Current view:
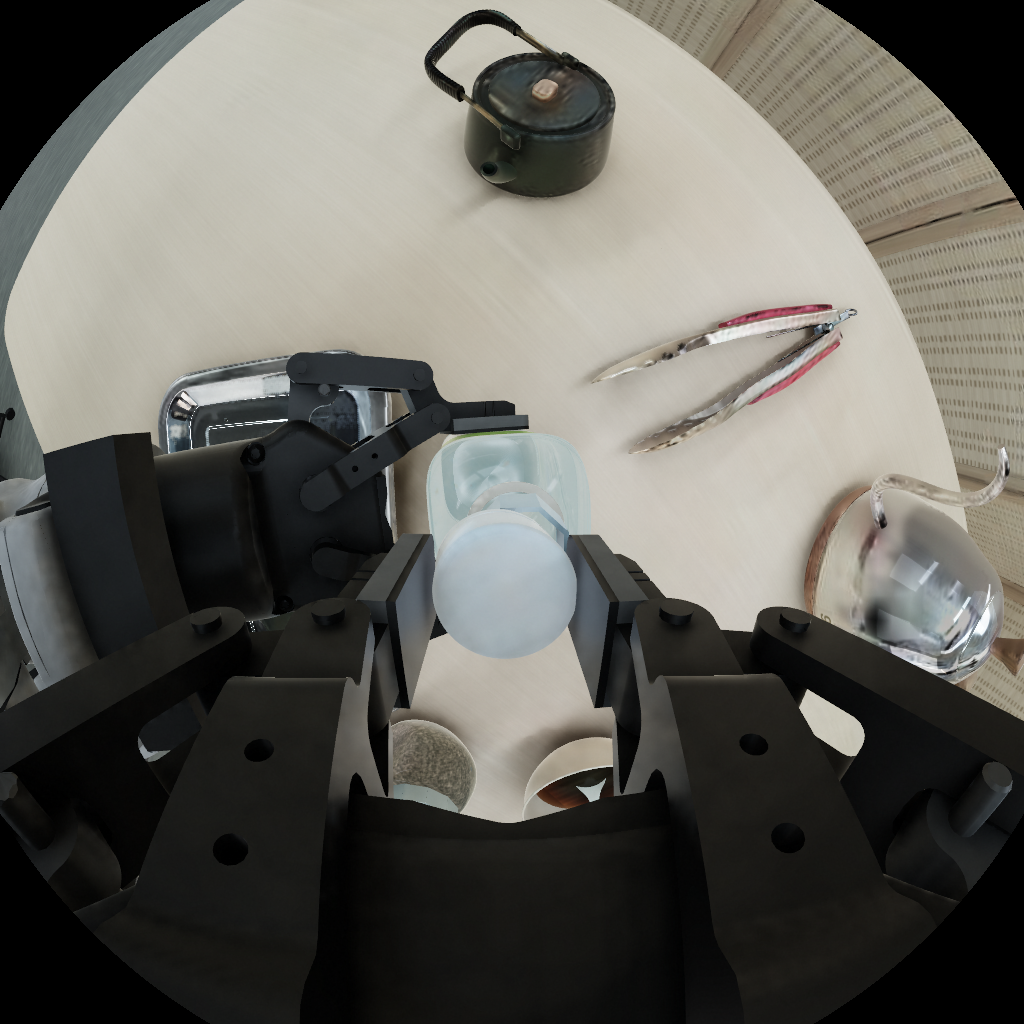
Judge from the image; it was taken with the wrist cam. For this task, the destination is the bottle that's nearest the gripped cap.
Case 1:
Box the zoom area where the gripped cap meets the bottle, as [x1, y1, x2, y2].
[350, 470, 580, 700]
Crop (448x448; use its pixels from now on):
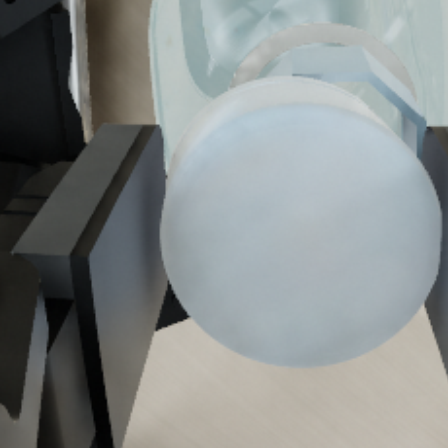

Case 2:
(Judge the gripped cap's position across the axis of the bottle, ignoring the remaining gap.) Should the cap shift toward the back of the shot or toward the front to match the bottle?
Toward the front

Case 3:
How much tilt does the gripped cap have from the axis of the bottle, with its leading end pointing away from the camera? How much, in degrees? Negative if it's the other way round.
5

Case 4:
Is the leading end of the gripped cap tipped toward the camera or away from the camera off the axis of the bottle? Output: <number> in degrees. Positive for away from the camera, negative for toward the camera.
5
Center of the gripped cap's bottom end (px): [287, 195]
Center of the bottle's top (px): [334, 162]
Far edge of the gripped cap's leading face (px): [294, 305]
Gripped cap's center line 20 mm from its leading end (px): [287, 249]
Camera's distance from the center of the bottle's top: 11.1 cm
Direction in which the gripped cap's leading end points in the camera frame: [-0.03, -0.15, 0.99]
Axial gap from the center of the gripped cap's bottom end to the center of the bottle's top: 6.1 mm
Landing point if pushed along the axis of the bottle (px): [287, 178]
